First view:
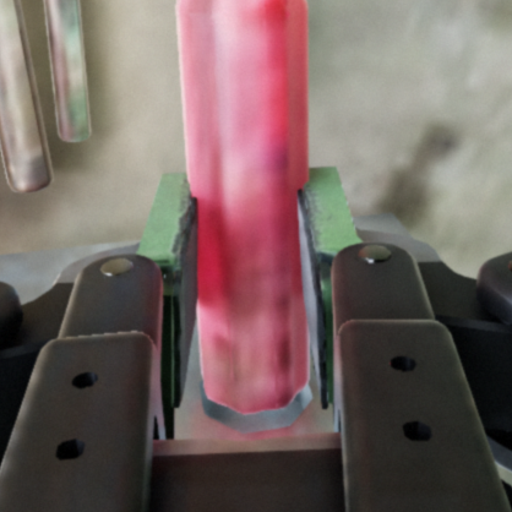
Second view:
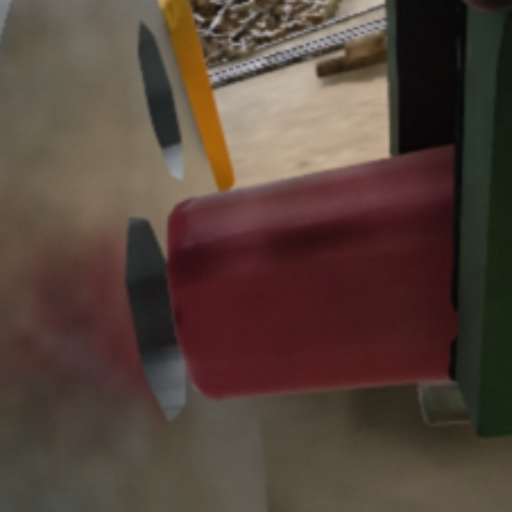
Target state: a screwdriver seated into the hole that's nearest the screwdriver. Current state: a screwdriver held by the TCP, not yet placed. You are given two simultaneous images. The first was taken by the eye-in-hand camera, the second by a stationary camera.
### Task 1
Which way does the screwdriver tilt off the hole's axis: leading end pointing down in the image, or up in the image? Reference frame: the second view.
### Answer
up
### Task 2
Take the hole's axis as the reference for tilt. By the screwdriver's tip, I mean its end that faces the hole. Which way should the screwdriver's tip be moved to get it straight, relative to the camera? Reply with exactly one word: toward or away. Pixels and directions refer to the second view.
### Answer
away
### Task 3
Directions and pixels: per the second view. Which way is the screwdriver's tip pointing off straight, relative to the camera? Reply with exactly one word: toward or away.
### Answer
toward
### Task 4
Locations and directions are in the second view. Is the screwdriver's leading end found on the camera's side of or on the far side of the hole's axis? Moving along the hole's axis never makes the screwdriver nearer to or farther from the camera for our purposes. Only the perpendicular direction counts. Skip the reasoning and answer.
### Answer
camera's side
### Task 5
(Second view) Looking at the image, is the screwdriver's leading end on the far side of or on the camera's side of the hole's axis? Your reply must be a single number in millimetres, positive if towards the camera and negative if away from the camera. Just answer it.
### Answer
+1.0
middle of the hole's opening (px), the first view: (255,390)
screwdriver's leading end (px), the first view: (255,383)
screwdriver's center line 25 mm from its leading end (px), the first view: (250,282)
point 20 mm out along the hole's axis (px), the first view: (253,314)
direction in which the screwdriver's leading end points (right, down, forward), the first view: [0.04, 0.94, 0.33]
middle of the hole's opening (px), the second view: (158,316)
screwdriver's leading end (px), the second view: (181,301)
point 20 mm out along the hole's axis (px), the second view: (343,282)
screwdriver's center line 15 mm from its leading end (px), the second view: (322,280)
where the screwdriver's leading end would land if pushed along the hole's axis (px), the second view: (154,306)
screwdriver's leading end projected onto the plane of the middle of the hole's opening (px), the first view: (255,395)
